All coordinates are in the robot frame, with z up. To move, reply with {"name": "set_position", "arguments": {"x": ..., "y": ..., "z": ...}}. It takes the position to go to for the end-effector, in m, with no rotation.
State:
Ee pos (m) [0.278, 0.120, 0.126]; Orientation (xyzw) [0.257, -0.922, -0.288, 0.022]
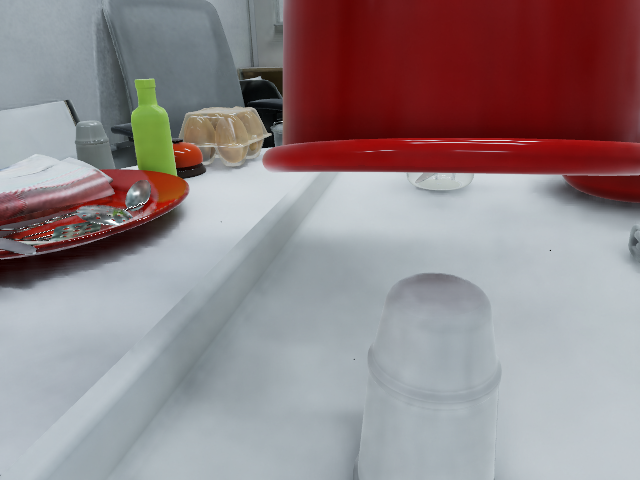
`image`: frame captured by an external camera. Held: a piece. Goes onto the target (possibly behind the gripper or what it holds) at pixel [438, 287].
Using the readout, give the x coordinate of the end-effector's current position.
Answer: 0.278

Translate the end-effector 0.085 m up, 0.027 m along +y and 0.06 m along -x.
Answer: {"name": "set_position", "arguments": {"x": 0.218, "y": 0.147, "z": 0.211}}

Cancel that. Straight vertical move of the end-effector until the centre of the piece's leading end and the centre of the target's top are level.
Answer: {"name": "set_position", "arguments": {"x": 0.278, "y": 0.120, "z": 0.095}}
